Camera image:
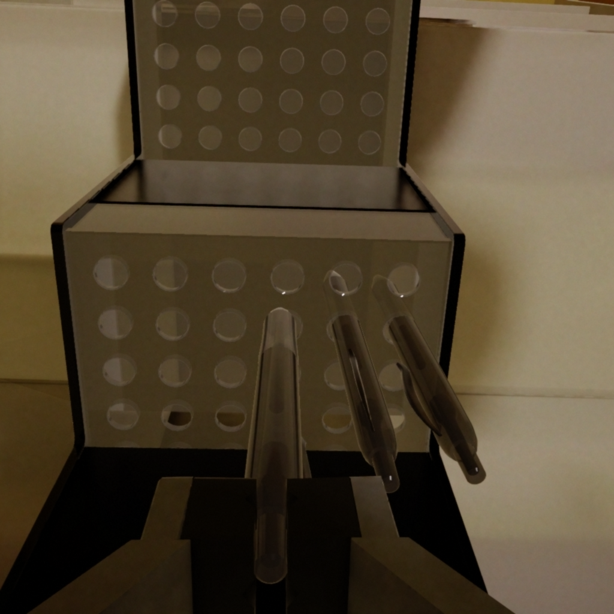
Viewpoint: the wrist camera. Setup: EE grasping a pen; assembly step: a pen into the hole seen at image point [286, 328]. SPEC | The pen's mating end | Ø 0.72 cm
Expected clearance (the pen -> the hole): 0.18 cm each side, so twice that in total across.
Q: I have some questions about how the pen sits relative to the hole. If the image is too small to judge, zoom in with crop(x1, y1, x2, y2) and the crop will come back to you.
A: crop(230, 220, 390, 380)
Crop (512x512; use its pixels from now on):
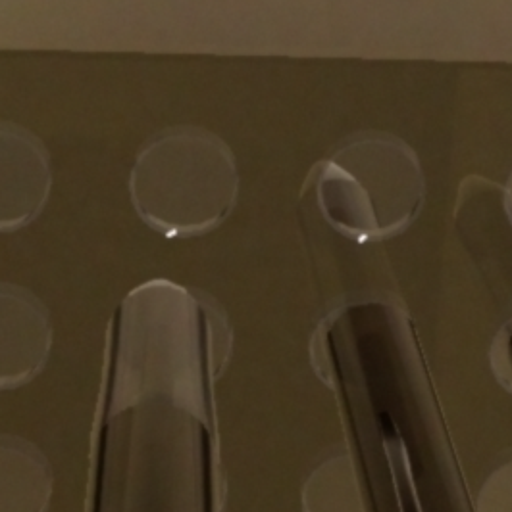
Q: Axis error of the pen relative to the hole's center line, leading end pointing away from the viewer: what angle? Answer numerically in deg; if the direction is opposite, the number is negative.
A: 9
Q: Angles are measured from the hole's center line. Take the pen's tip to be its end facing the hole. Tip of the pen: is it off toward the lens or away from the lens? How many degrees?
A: Away from the lens, 9°
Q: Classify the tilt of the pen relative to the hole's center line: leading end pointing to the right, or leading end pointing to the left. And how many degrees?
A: 0°
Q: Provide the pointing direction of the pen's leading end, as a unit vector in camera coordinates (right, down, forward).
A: [-0.03, -0.25, 0.97]
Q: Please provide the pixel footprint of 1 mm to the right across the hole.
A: 8.9
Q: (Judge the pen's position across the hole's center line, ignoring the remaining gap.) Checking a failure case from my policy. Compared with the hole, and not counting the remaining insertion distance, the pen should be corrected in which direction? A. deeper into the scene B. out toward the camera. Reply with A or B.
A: A
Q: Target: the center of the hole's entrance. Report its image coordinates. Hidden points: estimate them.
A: [180, 345]
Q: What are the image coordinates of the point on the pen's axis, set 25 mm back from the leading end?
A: [158, 359]
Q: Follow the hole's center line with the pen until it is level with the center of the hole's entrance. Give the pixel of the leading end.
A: [161, 271]
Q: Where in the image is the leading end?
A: [160, 293]
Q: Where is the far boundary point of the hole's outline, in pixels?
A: [178, 389]
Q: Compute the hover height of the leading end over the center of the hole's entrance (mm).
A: 6.2
